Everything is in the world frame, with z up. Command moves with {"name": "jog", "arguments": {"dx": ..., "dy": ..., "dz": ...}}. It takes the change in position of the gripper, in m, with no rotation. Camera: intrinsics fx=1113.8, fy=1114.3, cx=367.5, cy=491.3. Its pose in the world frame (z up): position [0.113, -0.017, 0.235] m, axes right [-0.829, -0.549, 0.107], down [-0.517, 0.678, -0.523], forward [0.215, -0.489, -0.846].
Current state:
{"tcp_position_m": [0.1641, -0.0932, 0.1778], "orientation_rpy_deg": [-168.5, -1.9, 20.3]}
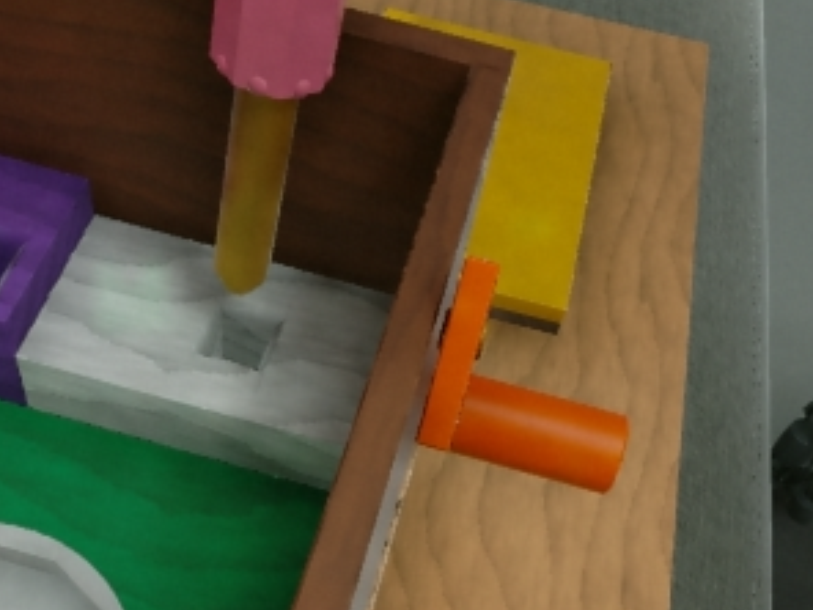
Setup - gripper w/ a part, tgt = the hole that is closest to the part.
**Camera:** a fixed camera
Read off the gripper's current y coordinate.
-0.0932
